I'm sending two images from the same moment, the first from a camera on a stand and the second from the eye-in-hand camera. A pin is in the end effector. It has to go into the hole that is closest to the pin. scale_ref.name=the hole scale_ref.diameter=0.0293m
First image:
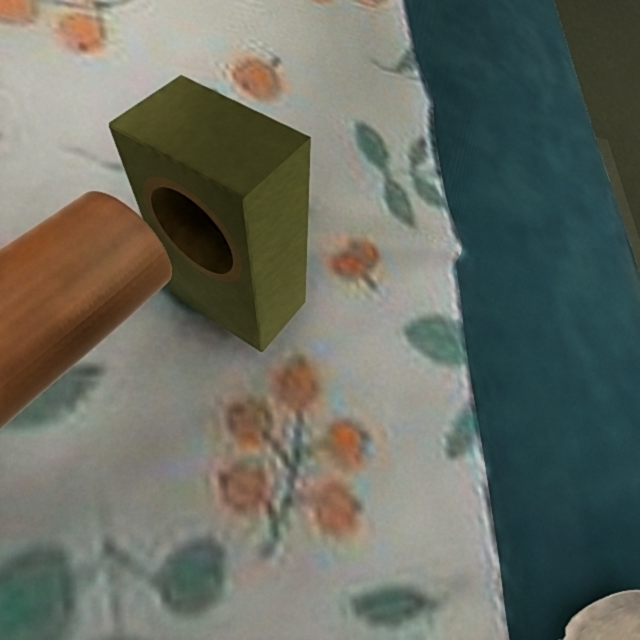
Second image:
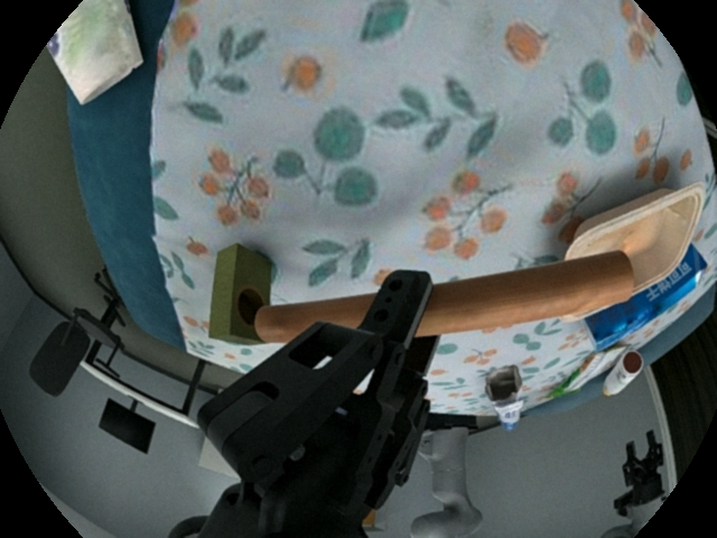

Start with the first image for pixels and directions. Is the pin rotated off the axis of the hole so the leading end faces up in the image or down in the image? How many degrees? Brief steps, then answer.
Leading end at [132, 237]
20 mm back along its center line: [63, 291]
If it were straight, that would be at [63, 295]
The difference has a component of 2.2 px up in the image
At about 5.09 px/mm, that's 2.2 / 5.09 = 0.4 mm
Its tail end leans asin(0.4 / 20) = 1° that way, so its leading end points down in the image
Final answer: down, 1 degree
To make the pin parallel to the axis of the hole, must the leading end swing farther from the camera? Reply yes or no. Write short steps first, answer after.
If it were straight, the pin would be seen about 70° from end-on
It's seen about 64° from end-on
Its tail end leans 70 - 64 = 6° closer to the camera, so its leading end points farther from the camera
Final answer: no
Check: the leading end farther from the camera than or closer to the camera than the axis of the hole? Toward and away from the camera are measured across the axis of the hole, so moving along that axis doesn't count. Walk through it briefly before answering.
The first image: leading end at [132, 237], hole at [191, 233]
The second image: leading end at [266, 324], hole at [251, 307]
Let g be the gap along the axis, d the offset away from the first image's camera, and s the offset downward in the first image
s ≈ -8.5 mm
In the first image it looks 10.8 mm out along the axis: 0.91 g + 0.42 d + 0.01 s = 10.8
In the second image it looks 14.1 mm across the axis (down is positive): -0.47 d - 0.88 s = 14.1
Solving: g = 18.5 mm, d = -14.1 mm
Final answer: closer
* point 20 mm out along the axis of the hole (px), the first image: [139, 279]
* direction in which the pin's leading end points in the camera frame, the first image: [0.51, -0.66, 0.56]
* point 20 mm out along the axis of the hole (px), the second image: [270, 302]
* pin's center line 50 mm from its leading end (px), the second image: [324, 320]
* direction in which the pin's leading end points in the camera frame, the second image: [-0.89, 0.17, 0.43]
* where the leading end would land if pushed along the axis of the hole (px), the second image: [249, 327]
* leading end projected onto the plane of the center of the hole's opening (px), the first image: [186, 192]
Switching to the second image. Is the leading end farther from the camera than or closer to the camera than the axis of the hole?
closer
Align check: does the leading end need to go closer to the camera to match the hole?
no
